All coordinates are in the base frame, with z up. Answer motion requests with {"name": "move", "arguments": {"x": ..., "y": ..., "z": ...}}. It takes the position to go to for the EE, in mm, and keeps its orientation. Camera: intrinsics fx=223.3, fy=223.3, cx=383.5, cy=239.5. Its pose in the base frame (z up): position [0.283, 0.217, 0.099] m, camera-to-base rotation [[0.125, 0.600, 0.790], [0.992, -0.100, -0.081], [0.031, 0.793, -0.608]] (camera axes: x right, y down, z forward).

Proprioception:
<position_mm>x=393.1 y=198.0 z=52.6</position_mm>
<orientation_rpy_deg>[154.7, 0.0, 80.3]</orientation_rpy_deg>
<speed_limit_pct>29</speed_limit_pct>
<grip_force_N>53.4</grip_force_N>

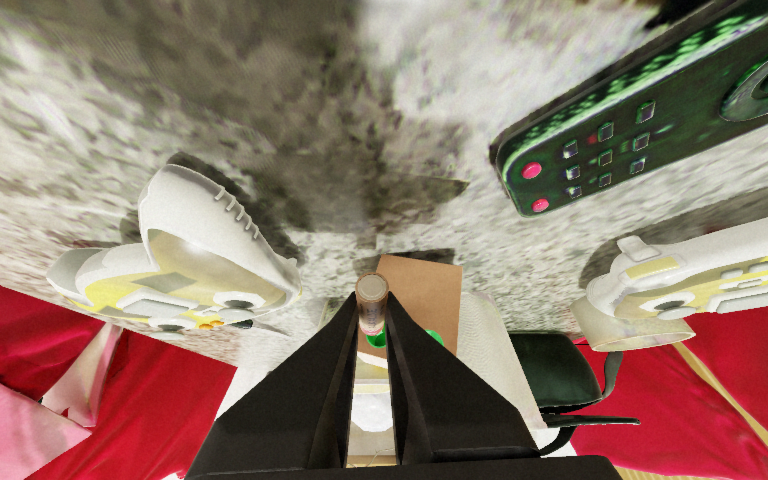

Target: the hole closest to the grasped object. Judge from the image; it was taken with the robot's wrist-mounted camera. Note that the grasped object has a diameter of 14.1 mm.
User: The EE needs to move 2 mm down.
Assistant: {"name": "move", "arguments": {"x": 393.1, "y": 198.0, "z": 50.6}}
